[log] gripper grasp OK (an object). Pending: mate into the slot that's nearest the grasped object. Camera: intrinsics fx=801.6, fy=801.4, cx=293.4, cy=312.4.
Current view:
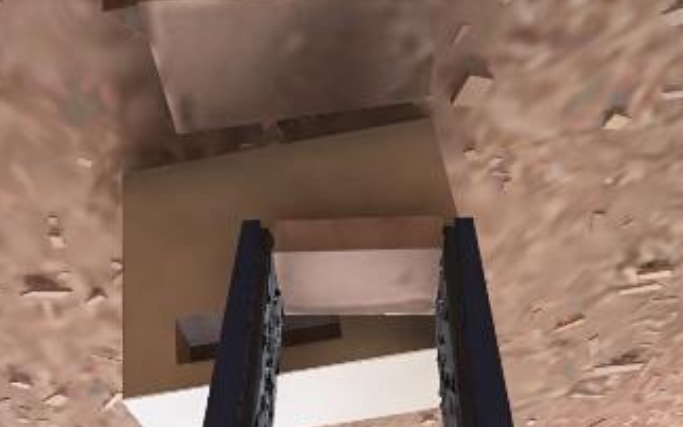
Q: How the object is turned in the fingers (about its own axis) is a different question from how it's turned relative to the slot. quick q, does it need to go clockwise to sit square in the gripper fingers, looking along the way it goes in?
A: no
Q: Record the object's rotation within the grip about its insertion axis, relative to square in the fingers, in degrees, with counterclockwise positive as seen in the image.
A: -2°
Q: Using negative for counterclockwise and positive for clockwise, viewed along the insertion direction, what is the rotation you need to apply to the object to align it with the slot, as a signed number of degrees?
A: -10°
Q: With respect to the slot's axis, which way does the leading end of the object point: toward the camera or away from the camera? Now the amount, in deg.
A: 3° toward
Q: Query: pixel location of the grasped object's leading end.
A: (359, 301)
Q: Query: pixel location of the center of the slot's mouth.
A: (256, 328)
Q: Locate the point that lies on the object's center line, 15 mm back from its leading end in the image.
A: (353, 260)
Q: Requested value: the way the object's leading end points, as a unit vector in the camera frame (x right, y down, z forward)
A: [0.15, 0.54, 0.83]
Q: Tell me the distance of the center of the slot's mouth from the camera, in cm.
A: 18.2 cm
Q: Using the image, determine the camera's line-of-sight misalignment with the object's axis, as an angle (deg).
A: 34
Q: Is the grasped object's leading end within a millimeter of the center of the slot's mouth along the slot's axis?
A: no
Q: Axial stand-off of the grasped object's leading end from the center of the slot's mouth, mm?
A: 5.7 mm
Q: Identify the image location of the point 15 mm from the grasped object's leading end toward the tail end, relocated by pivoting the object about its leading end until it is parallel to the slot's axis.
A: (354, 263)
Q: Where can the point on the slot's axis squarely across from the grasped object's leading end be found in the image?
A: (252, 316)
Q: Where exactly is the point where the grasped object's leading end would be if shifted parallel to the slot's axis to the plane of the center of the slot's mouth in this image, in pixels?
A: (360, 313)
